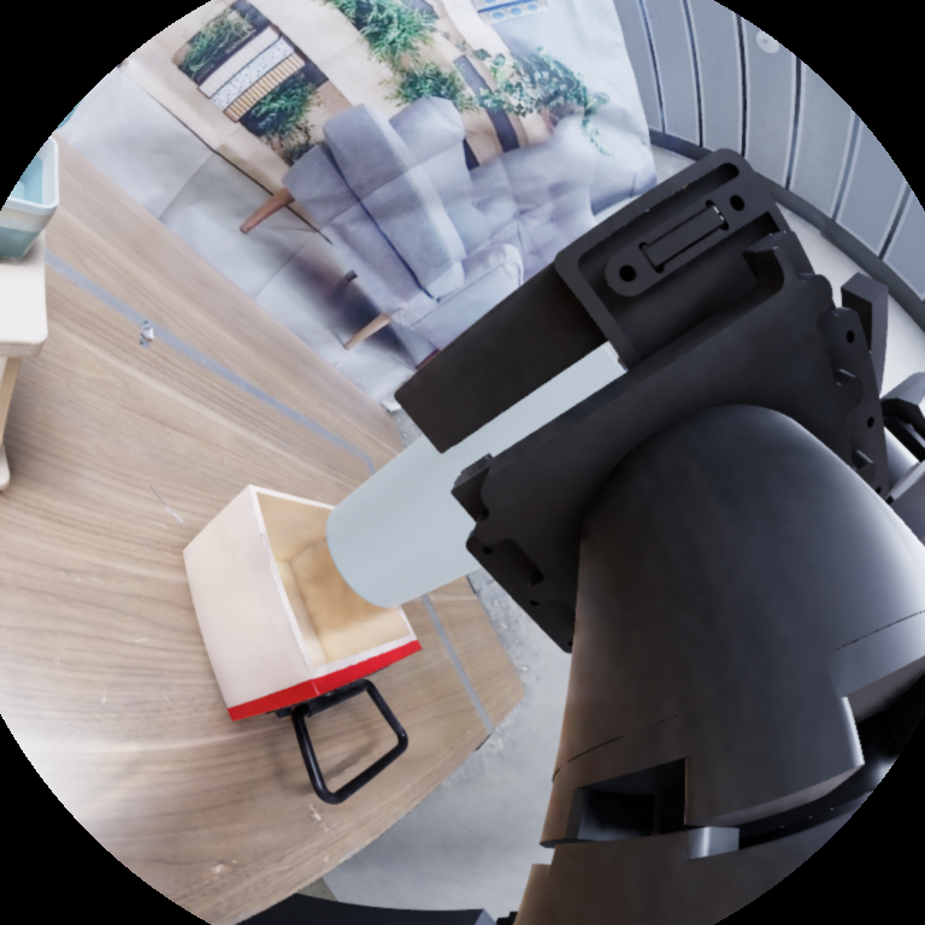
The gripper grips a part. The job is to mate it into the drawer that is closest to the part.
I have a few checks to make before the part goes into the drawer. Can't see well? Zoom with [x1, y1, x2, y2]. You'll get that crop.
[170, 420, 510, 760]
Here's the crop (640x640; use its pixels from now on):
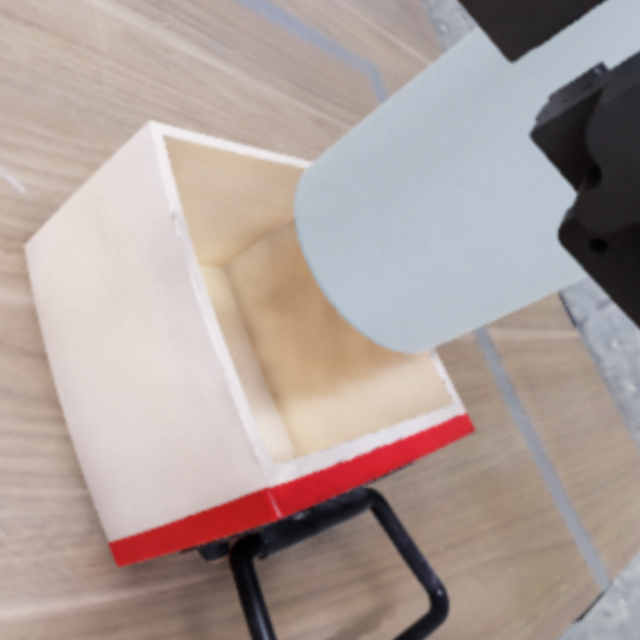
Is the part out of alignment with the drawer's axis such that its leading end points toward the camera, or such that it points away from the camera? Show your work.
If it were straight, the part would be seen about 61° from end-on
It's seen about 58° from end-on
Its tail end leans 61 - 58 = 3° toward the camera, so its leading end points away from the camera
Final answer: away
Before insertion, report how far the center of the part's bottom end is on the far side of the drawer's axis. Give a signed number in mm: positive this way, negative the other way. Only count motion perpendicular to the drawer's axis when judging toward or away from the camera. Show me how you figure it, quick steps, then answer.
Leading end at (373, 254), drawer at (318, 289)
Gap along the axis ≈ 23.1 mm
Pushed straight in, it lands at (324, 284)
Its miss has a component of 8.5 px away from the camera
Scale that way ≈ 1.6 px/mm
Offset = 8.5 / 1.6 = 5.3 mm
Final answer: 5.3
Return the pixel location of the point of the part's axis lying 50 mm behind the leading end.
(492, 179)
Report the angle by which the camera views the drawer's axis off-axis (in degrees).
56°
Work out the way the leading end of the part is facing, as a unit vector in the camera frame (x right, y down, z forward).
[-0.81, 0.54, 0.21]
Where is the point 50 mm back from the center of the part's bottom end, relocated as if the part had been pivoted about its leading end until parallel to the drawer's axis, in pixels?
(495, 178)
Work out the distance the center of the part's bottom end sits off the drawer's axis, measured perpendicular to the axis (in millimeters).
5.3 mm
